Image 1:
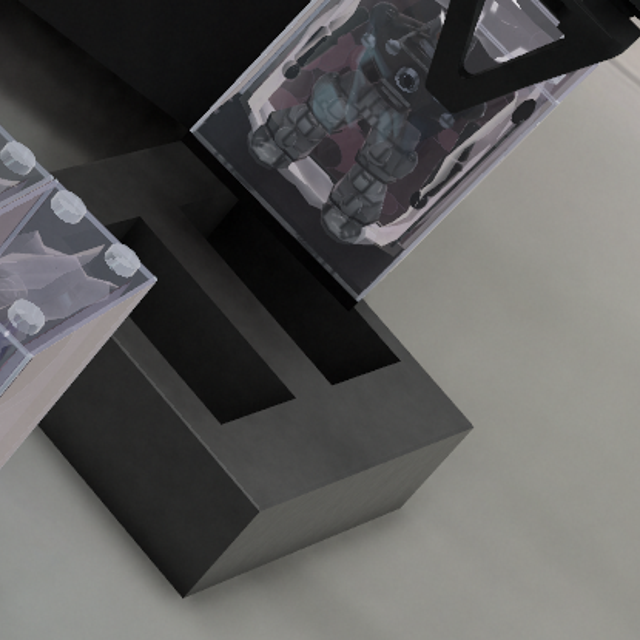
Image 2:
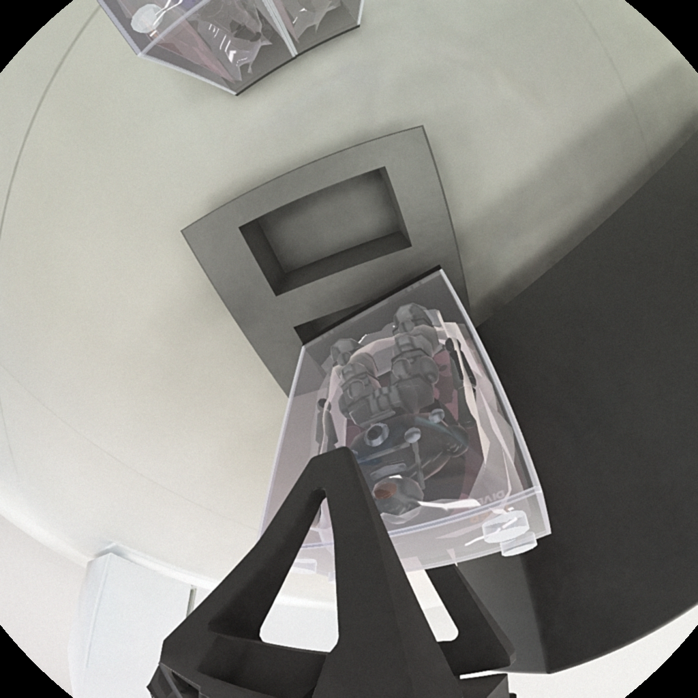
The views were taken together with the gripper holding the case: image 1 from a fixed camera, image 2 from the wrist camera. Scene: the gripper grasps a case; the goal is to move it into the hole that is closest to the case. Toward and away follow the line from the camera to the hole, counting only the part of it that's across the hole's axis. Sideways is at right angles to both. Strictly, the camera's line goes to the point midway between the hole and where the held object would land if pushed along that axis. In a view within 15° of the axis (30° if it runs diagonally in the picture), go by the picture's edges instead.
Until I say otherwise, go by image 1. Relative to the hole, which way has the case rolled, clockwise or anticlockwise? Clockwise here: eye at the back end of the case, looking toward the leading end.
Anticlockwise
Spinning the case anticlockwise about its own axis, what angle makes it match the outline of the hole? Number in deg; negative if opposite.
-13
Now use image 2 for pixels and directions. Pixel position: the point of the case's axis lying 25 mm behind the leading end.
(392, 364)
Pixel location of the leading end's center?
(389, 335)
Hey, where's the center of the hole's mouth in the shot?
(368, 334)
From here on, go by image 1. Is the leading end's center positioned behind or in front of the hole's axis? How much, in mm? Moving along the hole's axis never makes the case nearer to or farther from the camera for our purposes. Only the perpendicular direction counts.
10.5 mm in front
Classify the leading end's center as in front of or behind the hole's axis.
In front
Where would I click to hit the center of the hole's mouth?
(289, 284)
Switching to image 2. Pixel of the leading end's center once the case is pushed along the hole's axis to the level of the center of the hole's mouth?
(382, 308)
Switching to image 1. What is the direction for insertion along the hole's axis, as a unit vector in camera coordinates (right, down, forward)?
[-0.58, 0.66, 0.48]
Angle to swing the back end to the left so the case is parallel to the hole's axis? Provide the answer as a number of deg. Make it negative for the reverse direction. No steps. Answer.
4
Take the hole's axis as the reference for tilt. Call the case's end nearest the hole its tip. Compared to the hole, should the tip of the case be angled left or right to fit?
Right.
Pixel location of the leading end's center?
(289, 204)
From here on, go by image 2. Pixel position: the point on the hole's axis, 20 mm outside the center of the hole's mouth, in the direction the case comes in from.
(371, 353)
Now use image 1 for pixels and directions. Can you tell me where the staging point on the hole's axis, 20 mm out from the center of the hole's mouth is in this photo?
(321, 247)
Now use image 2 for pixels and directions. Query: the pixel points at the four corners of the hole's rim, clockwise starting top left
(293, 327), (422, 282), (438, 342), (323, 378)
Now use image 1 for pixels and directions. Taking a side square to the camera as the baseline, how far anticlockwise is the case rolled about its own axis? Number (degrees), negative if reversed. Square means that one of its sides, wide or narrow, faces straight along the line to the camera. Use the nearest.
-2
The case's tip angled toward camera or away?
away
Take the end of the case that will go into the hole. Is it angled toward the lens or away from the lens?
Away from the lens
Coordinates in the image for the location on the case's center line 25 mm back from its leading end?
(332, 160)
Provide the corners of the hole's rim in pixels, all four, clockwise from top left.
(177, 206), (249, 187), (400, 361), (332, 385)
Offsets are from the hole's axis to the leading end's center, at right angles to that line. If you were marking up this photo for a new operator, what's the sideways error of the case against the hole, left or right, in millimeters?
Left, 18.8 mm
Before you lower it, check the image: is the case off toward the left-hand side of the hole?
Yes
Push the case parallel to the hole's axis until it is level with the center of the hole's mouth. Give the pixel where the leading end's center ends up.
(241, 261)
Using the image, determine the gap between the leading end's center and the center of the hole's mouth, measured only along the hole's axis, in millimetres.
30.3
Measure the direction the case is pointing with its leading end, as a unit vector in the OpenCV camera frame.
[-0.61, 0.60, 0.51]
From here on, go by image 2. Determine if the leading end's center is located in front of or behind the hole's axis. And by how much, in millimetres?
17.7 mm in front
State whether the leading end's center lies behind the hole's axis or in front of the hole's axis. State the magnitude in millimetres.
17.7 mm in front
